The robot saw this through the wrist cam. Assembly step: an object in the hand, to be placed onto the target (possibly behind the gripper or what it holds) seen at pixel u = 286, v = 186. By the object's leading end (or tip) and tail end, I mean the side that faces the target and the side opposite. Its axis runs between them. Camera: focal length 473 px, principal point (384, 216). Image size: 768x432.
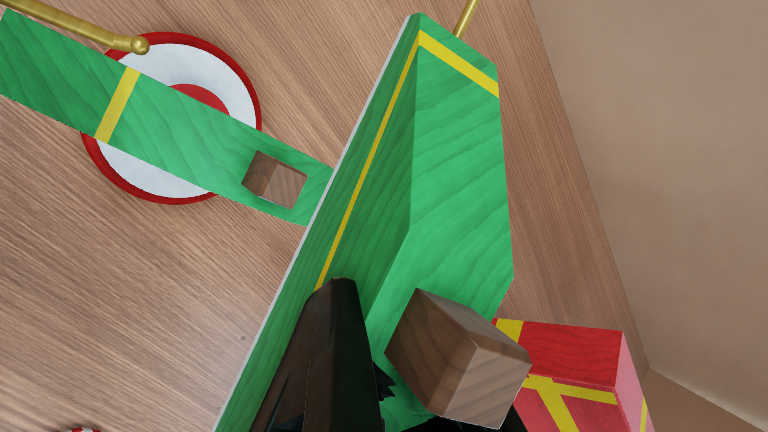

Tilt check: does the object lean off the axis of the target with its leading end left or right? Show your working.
Leading end at (346, 249)
50 mm back along its center line: (428, 329)
If it were straight, that would be at (464, 331)
The difference has a component of 36.9 px left
At about 4.23 px/mm, that's 36.9 / 4.23 = 8.7 mm
Its tail end leans asin(8.7 / 50) = 10° that way, so its leading end points right
=> Right
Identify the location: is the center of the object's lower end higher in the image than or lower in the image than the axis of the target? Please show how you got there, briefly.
Leading end at (346, 249), target at (286, 186)
Gap along the axis ≈ 37.6 mm
Pushed straight on, it lands at (294, 213)
Its miss has a component of 27.6 px toward the bottom of the picture
Scale that way ≈ 2.78 px/mm
Offset = 27.6 / 2.78 = 9.9 mm
=> Lower
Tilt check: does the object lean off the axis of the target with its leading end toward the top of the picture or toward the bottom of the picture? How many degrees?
3 degrees down
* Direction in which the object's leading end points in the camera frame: [-0.38, -0.25, 0.89]
